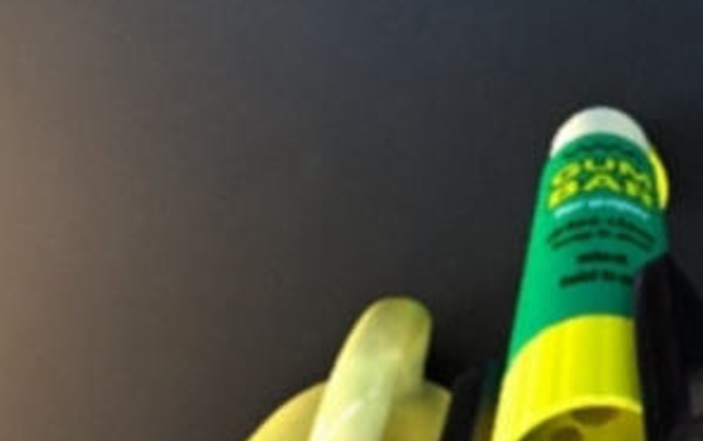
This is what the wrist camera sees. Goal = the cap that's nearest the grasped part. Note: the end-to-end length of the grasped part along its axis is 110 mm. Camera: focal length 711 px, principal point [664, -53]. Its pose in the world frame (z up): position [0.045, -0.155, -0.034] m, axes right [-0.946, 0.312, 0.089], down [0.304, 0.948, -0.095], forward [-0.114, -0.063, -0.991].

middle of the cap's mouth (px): [617, 190]
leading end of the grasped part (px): [600, 148]
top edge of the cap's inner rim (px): [618, 145]
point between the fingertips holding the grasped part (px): [594, 357]
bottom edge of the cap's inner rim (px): [617, 237]
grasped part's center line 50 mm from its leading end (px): [599, 245]
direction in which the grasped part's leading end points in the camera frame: [-0.08, -0.15, 0.99]
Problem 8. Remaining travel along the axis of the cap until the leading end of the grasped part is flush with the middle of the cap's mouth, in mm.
Hard to tell from nearly end-on: roughly 8 to 33 mm. A look from the side would settle it.
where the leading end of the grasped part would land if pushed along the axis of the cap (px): [600, 137]
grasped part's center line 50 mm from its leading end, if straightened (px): [600, 190]
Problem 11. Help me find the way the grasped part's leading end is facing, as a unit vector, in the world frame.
[-0.08, -0.23, -0.97]
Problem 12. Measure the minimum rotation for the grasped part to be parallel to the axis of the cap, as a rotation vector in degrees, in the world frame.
[13, -5, 0]
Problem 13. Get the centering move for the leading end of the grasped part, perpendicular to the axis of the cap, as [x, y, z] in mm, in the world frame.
[-0.1, 17.2, 0.0]
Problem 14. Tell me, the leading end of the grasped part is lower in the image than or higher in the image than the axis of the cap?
higher
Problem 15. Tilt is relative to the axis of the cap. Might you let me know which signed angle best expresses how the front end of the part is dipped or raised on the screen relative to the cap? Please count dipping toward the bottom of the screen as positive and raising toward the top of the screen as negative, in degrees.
-14°
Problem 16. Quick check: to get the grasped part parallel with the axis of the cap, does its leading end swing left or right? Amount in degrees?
0 degrees
